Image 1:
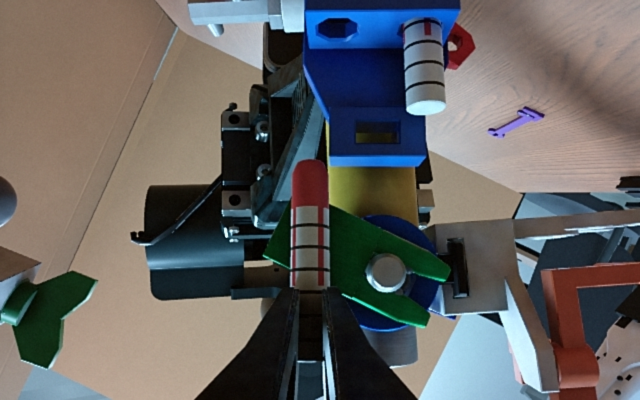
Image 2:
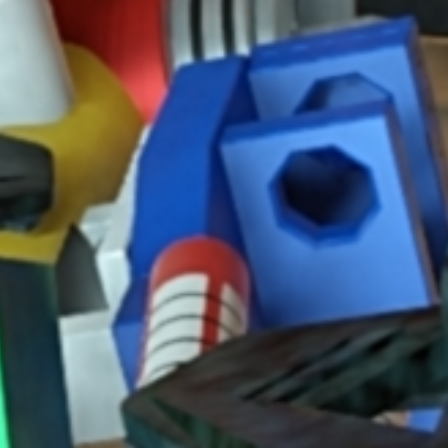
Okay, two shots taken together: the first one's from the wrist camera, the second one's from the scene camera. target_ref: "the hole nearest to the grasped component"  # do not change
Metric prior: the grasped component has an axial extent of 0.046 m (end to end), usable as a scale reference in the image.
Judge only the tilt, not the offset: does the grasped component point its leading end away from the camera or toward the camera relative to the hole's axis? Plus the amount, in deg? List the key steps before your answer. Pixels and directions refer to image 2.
Leading end at [201, 269]
10 mm back along its center line: [197, 312]
If it were straight, that would be at [185, 314]
The difference has a component of 5.2 px toward the camera
At about 9.98 px/mm, that's 5.2 / 9.98 = 0.5 mm
Its tail end leans asin(0.5 / 10) = 3° that way, so its leading end points away from the camera
Final answer: 3° away
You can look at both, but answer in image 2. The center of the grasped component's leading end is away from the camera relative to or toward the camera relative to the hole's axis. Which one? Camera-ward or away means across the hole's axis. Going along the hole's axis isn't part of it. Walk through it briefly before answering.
Image 2: leading end at [201, 269], hole at [324, 196]
Image 1: leading end at [310, 163], hole at [337, 29]
Let g be the gap along the axis, d the offset away from image 2's camera, and s the offset to the right in image 2
s ≈ -8.9 mm
In image 2 it looks 9.8 mm out along the axis: 0.4 g + 0.92 d + 0.02 s = 9.8
In image 1 it looks 30.5 mm out along the axis: 0.87 g + 0.26 d - 0.42 s = 30.5
Solving: g = 31.6 mm, d = -2.9 mm
Final answer: toward
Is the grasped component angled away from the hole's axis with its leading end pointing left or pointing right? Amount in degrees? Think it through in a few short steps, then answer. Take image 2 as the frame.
Leading end at [201, 269]
10 mm back along its center line: [197, 312]
If it were straight, that would be at [185, 314]
The difference has a component of 10.4 px right
At about 11.12 px/mm, that's 10.4 / 11.12 = 0.9 mm
Its tail end leans asin(0.9 / 10) = 5° that way, so its leading end points left
Final answer: 5° left
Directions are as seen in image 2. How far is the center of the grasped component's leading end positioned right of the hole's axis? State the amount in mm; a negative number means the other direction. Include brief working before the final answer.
Leading end at [201, 269], hole at [324, 196]
Gap along the axis ≈ 31.6 mm
Pushed straight in, it lands at [248, 142]
Its miss has a component of 89.5 px left
Scale that way ≈ 10.06 px/mm
Offset = 89.5 / 10.06 = 8.9 mm
Final answer: -8.9
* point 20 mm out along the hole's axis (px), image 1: [338, 108]
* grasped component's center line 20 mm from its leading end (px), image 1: [310, 243]
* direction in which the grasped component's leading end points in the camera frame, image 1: [0.00, -0.97, 0.25]
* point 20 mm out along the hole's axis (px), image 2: [299, 277]
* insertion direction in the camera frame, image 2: [0.12, -0.37, 0.92]
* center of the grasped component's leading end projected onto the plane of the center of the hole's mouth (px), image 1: [310, 43]
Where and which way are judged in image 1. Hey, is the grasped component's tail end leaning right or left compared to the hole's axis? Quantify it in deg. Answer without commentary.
0°
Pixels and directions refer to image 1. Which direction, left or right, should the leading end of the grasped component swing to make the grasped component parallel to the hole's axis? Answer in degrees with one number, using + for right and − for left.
0
